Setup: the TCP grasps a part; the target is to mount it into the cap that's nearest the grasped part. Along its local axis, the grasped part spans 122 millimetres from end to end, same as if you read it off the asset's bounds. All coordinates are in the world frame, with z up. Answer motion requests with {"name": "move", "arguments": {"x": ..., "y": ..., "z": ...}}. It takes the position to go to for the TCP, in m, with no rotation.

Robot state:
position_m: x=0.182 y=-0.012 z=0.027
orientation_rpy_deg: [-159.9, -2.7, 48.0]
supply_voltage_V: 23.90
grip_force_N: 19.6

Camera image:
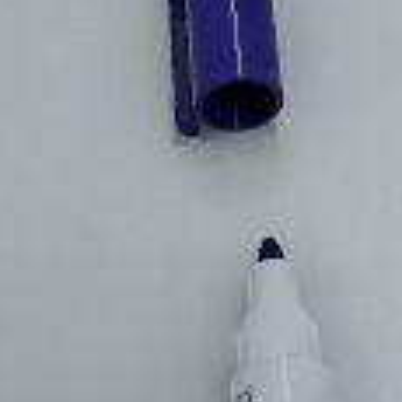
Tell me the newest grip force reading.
19.6 N
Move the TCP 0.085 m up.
{"name": "move", "arguments": {"x": 0.182, "y": -0.012, "z": 0.112}}
